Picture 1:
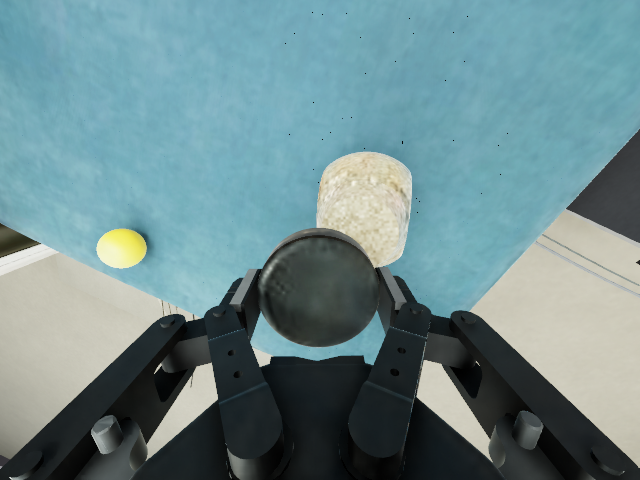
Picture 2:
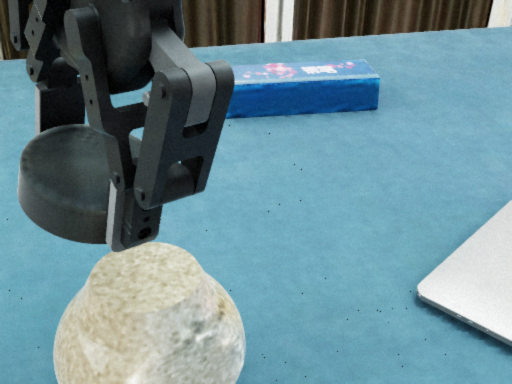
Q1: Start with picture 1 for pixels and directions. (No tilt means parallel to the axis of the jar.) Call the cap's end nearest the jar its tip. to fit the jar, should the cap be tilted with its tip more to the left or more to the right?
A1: right

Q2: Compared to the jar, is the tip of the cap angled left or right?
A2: Left.

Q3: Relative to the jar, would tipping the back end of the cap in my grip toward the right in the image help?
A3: No

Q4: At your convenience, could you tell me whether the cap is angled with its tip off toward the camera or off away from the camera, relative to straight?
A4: Away

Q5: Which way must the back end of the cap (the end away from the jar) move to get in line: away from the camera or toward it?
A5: Away from the camera

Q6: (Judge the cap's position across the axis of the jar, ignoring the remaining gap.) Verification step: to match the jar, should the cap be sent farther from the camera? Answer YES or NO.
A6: NO

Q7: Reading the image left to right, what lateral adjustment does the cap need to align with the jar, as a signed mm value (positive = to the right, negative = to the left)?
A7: +15.7 mm

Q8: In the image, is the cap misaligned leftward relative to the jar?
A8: Yes
